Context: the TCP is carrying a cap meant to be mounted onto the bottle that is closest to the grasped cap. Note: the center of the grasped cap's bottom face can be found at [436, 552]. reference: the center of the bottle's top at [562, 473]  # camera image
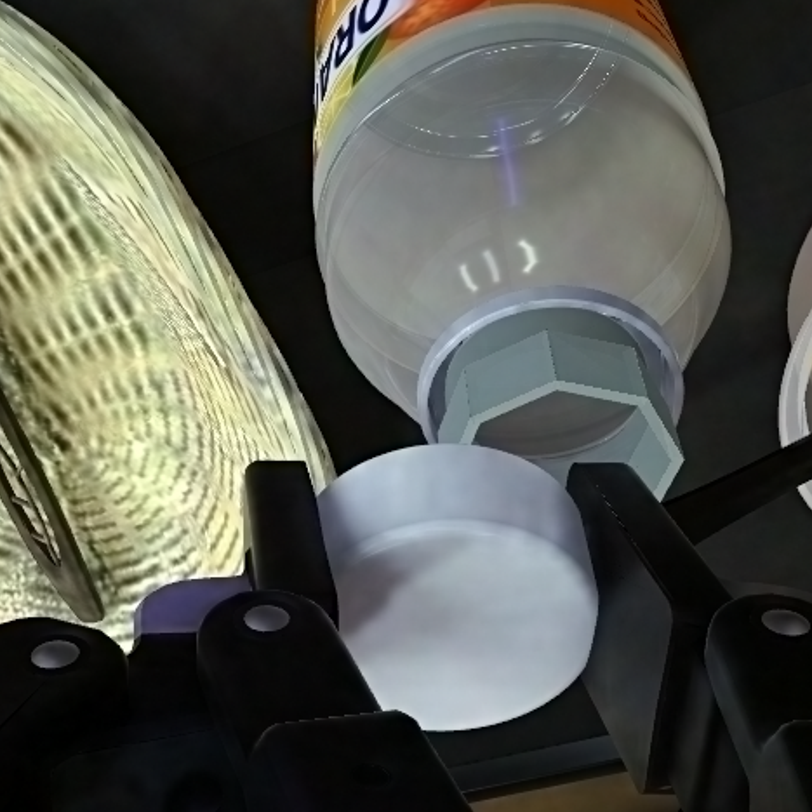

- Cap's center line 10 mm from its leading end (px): [444, 614]
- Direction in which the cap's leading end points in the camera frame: [0.07, -0.65, 0.76]
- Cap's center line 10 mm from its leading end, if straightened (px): [443, 614]
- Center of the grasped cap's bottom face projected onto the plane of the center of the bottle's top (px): [429, 483]
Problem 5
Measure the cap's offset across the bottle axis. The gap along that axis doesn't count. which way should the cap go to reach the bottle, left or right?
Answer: right
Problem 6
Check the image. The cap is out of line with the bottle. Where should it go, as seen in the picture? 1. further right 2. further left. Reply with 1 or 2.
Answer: 1
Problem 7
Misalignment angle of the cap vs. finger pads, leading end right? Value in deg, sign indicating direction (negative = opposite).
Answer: 3.3
